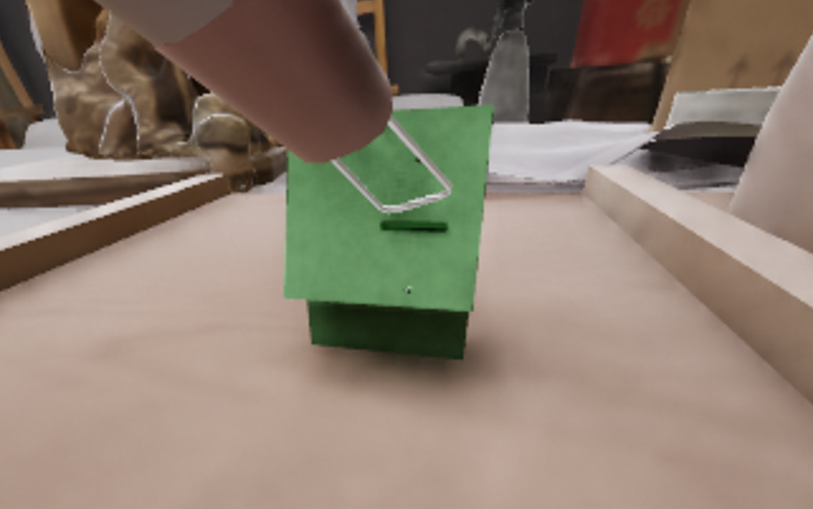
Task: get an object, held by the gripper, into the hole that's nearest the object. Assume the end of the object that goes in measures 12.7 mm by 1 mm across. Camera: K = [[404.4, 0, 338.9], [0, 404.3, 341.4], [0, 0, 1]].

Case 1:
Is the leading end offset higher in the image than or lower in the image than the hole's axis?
Higher

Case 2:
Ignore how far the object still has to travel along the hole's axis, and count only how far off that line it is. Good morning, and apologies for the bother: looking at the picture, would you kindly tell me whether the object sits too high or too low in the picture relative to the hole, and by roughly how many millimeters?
Too high, by 1.9 mm

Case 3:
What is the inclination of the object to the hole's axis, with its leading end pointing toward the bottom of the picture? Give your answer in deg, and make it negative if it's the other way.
8

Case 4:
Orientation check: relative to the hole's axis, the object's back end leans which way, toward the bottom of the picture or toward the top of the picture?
Up

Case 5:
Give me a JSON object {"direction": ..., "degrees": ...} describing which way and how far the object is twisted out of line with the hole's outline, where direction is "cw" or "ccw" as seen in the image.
{"direction": "ccw", "degrees": 14}

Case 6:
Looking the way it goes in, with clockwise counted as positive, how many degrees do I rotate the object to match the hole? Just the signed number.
+14

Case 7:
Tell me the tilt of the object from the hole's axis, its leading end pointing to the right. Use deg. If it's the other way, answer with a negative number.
13

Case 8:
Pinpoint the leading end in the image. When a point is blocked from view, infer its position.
[419, 203]

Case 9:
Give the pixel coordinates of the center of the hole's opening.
[413, 226]

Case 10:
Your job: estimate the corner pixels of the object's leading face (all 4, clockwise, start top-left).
[388, 210], [451, 190], [452, 196], [388, 215]

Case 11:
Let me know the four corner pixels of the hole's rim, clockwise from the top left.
[380, 220], [448, 221], [447, 232], [379, 231]

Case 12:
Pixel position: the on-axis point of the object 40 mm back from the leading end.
[277, 50]

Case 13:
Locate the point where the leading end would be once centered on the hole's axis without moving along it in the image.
[405, 215]

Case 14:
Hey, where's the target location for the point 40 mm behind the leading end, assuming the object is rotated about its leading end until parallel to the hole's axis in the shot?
[378, 105]

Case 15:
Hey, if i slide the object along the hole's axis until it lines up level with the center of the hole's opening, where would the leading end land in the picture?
[424, 216]
